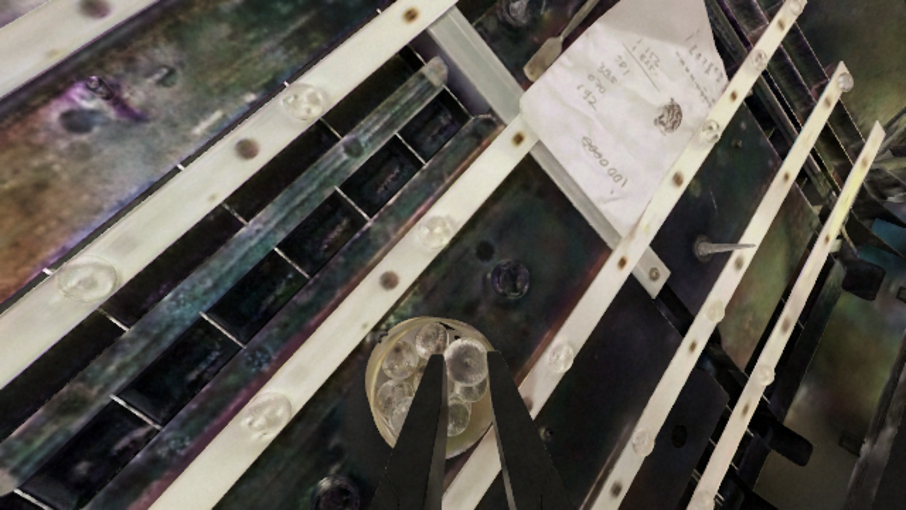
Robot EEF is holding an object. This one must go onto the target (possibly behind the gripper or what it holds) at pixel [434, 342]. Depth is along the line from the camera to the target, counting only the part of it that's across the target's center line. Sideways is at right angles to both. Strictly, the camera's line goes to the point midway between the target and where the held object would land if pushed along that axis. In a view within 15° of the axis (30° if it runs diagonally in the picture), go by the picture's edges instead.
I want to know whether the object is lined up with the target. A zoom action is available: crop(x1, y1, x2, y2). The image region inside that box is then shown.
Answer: crop(380, 280, 530, 430)
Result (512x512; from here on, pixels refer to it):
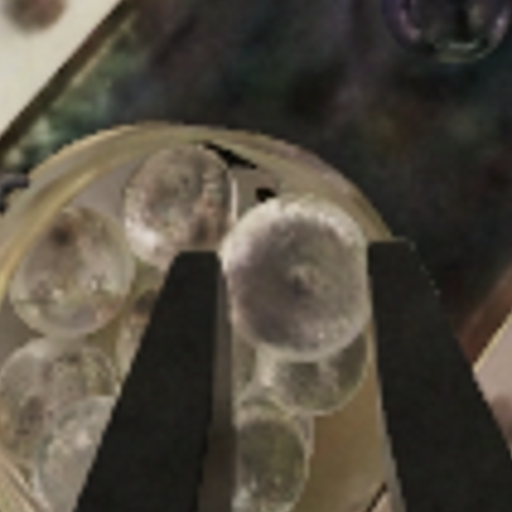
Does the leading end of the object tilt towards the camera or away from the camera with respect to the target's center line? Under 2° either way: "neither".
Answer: Away
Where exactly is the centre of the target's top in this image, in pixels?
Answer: (188, 212)
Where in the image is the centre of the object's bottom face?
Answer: (298, 276)
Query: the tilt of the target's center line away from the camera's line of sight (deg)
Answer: 20.6°
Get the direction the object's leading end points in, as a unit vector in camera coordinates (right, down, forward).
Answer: [0.05, 0.17, 0.98]
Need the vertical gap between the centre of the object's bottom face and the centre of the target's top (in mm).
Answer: 35 mm
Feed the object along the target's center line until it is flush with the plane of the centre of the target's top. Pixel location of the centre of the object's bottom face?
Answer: (189, 213)
